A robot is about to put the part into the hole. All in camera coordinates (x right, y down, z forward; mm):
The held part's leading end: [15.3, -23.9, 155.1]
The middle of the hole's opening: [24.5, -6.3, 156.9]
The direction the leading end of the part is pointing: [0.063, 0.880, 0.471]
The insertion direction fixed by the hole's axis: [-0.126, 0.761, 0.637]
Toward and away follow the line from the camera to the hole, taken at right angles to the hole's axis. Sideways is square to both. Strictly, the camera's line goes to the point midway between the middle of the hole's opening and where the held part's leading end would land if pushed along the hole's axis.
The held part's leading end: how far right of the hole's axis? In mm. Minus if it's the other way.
-12.9
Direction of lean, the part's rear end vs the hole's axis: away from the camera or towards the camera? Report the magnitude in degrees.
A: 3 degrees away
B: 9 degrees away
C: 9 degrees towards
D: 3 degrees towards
B
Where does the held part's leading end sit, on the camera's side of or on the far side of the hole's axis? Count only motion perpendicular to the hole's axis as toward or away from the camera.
far side
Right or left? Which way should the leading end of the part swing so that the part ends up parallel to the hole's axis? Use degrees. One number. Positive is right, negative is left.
-13
